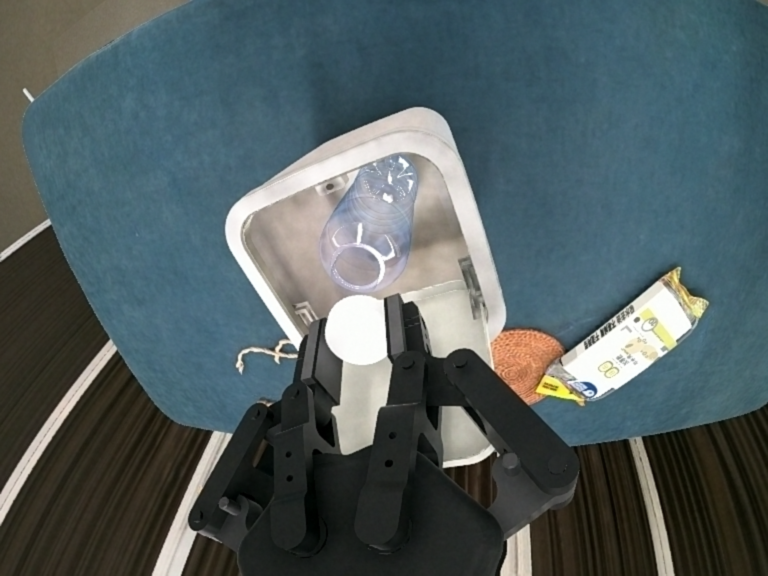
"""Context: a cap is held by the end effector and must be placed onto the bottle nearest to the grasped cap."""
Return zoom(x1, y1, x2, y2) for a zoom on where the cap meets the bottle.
zoom(300, 200, 500, 400)
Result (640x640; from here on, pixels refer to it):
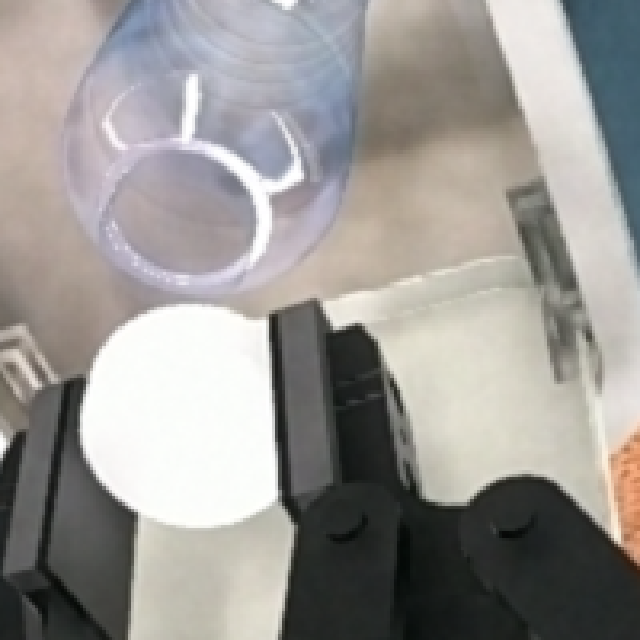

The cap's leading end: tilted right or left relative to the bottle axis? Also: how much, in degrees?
Left, 2 deg

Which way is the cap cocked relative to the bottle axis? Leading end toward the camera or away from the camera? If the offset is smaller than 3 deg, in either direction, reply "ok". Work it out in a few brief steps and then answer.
Leading end at (197, 399)
10 mm back along its center line: (190, 438)
If it were straight, that would be at (184, 446)
The difference has a component of 8.2 px toward the camera
At about 5.2 px/mm, that's 8.2 / 5.2 = 1.6 mm
Its rear end leans asin(1.6 / 10) = 9° that way, so its leading end points away from the camera
Answer: Away

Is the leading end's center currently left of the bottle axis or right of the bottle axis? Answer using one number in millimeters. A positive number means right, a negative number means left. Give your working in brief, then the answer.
Leading end at (197, 399), bottle at (183, 216)
Gap along the axis ≈ 41.0 mm
Pushed straight on, it lands at (239, 245)
Its miss has a component of 62.2 px right
Scale that way ≈ 5.81 px/mm
Offset = 62.2 / 5.81 = 10.7 mm
Answer: 10.7

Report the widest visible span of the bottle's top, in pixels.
180 px

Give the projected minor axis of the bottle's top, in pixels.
149 px

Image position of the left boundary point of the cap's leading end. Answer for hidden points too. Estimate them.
(92, 368)

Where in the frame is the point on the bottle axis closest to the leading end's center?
(129, 366)
